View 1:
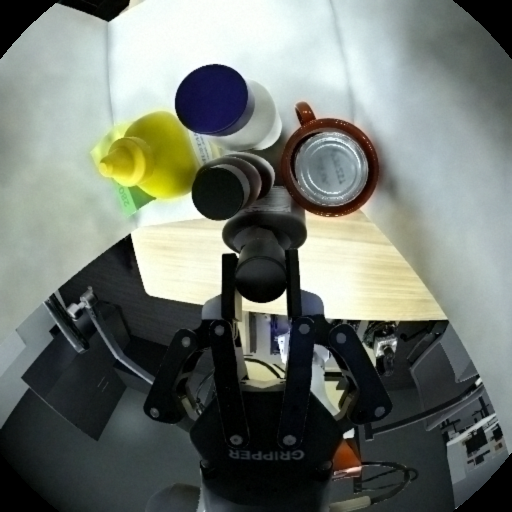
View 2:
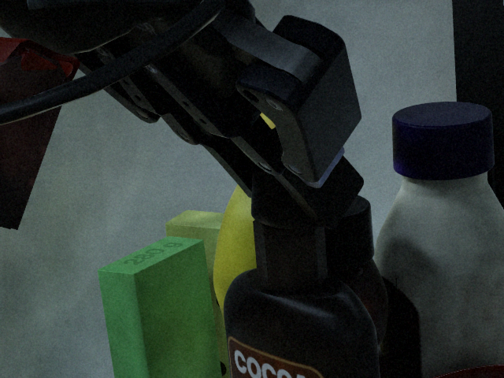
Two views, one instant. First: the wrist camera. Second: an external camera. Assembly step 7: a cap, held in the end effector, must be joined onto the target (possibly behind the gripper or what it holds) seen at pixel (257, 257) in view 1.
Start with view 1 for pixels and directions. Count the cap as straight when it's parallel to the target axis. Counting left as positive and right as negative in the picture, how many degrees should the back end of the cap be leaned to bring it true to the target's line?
4°
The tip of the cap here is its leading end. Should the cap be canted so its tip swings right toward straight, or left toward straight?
Right
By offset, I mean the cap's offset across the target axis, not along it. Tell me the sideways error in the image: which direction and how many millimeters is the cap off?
Right, 3.8 mm
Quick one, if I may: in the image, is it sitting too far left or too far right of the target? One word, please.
right
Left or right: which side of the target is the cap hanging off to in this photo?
right
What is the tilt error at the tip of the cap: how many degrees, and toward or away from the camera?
5° away from the camera
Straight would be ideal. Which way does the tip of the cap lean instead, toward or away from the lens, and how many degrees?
Away from the lens, 5°
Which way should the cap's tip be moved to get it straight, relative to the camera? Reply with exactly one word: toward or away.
toward
